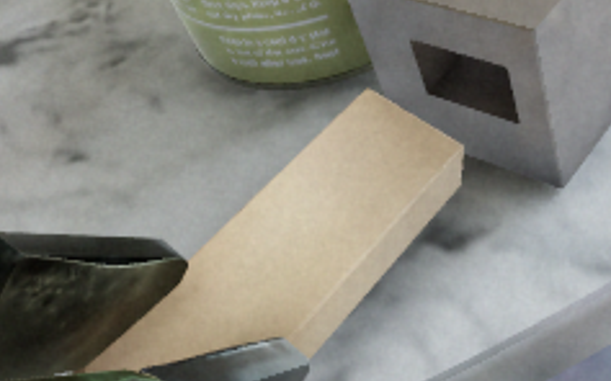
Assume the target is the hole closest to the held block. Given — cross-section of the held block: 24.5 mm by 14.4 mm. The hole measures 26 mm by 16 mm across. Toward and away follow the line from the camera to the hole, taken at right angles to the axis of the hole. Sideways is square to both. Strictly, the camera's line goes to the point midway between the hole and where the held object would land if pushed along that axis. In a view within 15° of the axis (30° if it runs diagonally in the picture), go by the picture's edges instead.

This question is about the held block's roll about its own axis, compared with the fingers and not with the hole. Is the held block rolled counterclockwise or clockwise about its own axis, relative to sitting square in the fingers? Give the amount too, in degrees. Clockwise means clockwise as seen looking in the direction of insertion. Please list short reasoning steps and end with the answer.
Across its leading end, its midline runs from (369, 107) to (463, 165)
Square in the fingers, that would run from (369, 106) to (463, 166)
So it's rolled about 2° counterclockwise
Final answer: 2 degrees counterclockwise

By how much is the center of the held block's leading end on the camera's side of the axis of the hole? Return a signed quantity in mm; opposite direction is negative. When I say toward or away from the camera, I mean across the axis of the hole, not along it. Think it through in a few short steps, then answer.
Leading end at (415, 136), hole at (464, 81)
Gap along the axis ≈ 16.9 mm
Pushed straight in, it lands at (461, 85)
Its miss has a component of 4.5 px away from the camera
Scale that way ≈ 2.51 px/mm
Offset = 4.5 / 2.51 = 1.8 mm
Final answer: -1.8

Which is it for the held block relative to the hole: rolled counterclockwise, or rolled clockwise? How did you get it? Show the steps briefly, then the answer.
Across its leading end, its midline runs from (369, 107) to (463, 165)
Matched to the hole, that would run from (372, 119) to (462, 153)
So it's rolled about 18° clockwise
Final answer: clockwise

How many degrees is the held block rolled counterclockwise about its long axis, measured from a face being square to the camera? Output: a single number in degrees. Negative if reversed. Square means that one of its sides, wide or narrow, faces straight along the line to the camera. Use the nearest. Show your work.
Across its leading end, its midline runs from (369, 107) to (463, 165)
Square to the camera, that would run from (372, 94) to (458, 176)
So it's rolled about 24° counterclockwise
Final answer: 24
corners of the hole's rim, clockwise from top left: (408, 38), (507, 67), (520, 124), (426, 93)
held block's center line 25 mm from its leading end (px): (337, 218)
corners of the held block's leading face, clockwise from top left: (367, 85), (465, 144), (462, 184), (371, 128)
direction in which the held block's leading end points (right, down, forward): [0.55, -0.68, 0.48]
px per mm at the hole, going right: 4.7
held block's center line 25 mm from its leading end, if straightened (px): (338, 220)
